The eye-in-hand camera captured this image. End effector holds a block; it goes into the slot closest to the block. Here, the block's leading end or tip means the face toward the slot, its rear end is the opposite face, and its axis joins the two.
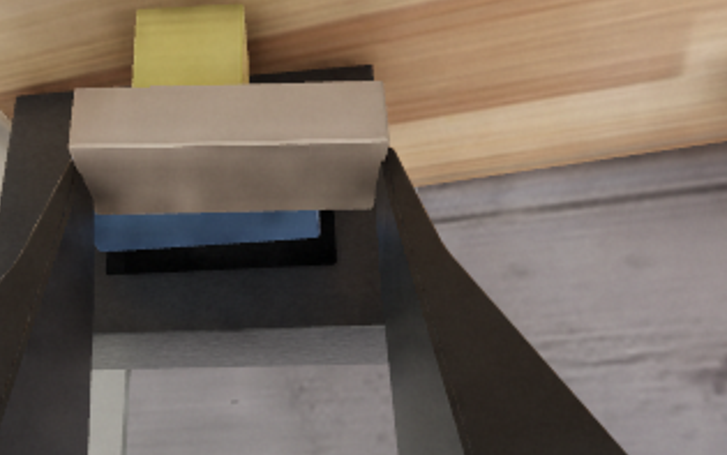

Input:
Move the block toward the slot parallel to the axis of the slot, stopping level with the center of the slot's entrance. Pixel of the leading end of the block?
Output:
(256, 250)

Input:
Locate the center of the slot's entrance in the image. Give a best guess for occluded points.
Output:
(218, 243)

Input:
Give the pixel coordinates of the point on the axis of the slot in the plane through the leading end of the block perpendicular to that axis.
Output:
(187, 177)

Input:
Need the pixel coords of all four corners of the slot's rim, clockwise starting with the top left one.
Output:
(109, 222), (334, 209), (336, 265), (104, 275)

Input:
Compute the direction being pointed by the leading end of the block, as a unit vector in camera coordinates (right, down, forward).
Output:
[0.07, 0.49, 0.87]

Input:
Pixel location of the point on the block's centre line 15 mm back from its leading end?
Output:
(229, 149)

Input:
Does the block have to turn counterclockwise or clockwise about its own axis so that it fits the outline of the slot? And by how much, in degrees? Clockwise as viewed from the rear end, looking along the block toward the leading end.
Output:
1° clockwise

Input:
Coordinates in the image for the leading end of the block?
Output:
(232, 184)

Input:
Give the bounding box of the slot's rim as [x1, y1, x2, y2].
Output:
[104, 209, 336, 275]

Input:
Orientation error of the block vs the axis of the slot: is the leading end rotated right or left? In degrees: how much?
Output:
7° left

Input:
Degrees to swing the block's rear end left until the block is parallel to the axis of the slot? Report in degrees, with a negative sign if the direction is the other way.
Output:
7

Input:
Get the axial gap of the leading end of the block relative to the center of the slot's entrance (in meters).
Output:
0.0381

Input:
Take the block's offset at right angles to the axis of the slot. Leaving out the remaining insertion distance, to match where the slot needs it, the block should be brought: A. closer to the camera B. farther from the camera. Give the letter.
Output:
B

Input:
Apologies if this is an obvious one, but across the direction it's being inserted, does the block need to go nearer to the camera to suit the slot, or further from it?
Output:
further
